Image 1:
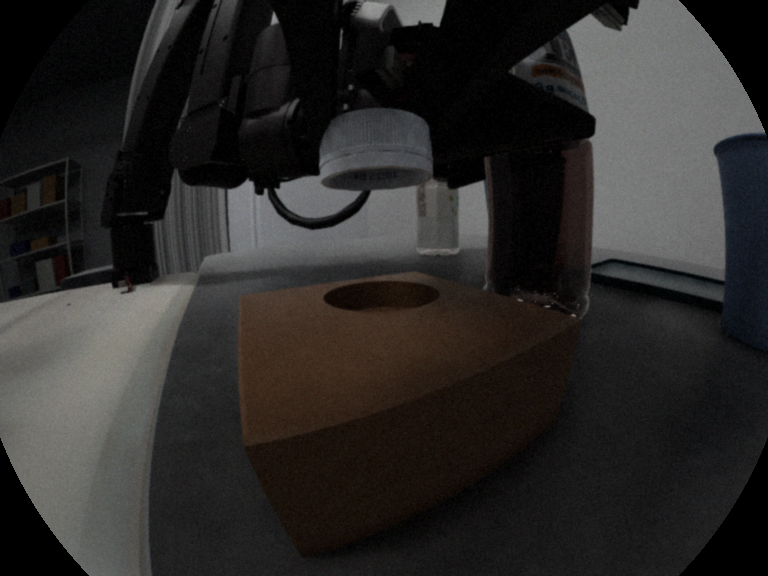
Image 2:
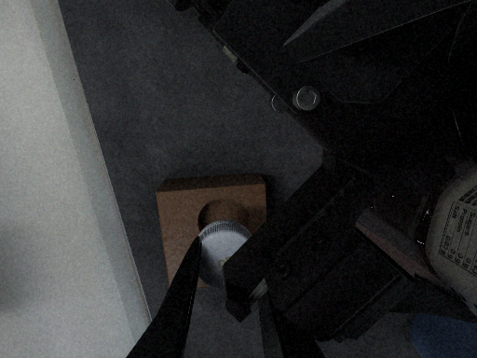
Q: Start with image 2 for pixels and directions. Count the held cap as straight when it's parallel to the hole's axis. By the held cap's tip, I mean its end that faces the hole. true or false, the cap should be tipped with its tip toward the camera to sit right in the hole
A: true
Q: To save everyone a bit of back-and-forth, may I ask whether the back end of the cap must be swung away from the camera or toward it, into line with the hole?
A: Away
